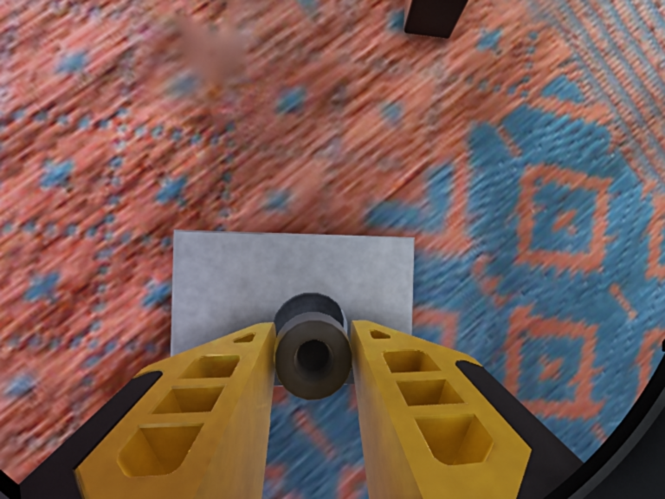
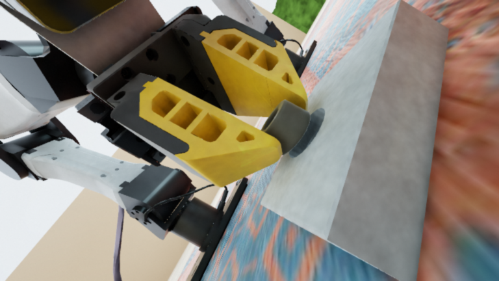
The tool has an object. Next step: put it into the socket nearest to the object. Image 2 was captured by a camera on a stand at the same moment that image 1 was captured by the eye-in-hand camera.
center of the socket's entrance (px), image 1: [310, 330]
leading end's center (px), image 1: [312, 349]
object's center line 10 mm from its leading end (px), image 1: [313, 357]
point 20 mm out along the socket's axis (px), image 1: [313, 349]
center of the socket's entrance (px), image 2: [305, 133]
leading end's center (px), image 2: [293, 134]
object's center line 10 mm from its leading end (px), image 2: [277, 123]
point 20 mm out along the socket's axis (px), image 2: [267, 111]
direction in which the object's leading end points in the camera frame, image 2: [0.84, 0.53, 0.11]
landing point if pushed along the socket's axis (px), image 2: [298, 137]
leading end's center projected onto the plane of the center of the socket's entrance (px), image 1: [311, 346]
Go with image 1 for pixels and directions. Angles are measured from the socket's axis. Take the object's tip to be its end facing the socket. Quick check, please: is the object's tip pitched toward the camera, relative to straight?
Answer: No
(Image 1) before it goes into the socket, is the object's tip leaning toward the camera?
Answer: no
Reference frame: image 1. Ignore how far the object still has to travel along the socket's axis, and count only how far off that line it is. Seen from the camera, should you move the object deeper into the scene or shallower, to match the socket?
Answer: Shallower
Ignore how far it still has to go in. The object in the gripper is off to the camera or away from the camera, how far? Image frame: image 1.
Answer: Away from the camera, 5.8 mm.
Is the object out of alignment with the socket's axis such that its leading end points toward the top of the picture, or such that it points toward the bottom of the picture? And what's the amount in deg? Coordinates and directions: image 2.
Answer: down, 4 deg
